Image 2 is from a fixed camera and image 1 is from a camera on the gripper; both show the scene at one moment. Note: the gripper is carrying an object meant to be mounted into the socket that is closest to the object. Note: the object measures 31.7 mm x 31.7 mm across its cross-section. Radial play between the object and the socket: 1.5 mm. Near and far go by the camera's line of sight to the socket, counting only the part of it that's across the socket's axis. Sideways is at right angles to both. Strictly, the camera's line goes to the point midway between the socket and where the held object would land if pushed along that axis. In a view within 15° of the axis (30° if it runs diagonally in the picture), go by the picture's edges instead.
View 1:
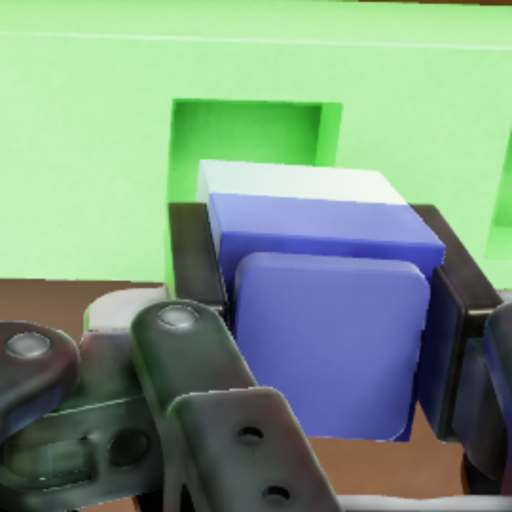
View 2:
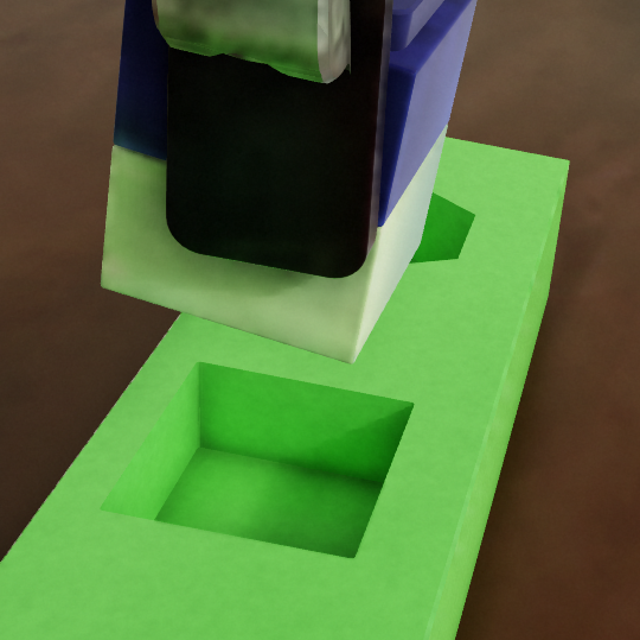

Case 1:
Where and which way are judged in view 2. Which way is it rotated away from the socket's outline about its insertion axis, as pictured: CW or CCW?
CW

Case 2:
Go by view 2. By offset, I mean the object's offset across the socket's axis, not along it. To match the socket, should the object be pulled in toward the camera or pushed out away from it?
Pushed out

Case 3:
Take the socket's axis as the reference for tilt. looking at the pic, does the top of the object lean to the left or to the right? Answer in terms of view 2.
right

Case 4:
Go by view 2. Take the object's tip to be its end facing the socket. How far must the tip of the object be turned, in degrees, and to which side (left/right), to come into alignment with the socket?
6 degrees, right

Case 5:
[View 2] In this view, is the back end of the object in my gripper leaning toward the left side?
No
